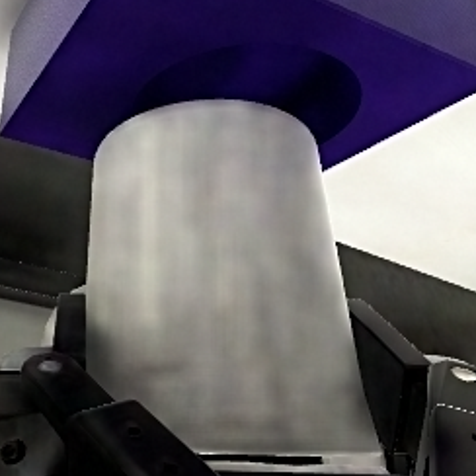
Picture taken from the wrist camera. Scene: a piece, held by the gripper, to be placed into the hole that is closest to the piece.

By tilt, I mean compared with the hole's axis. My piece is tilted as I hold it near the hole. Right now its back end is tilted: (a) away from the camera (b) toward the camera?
a
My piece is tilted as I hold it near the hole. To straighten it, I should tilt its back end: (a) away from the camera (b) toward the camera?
b
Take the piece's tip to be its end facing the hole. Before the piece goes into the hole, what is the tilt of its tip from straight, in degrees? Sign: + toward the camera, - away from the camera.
+2°
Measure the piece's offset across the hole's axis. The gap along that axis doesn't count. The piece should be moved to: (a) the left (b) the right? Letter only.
b
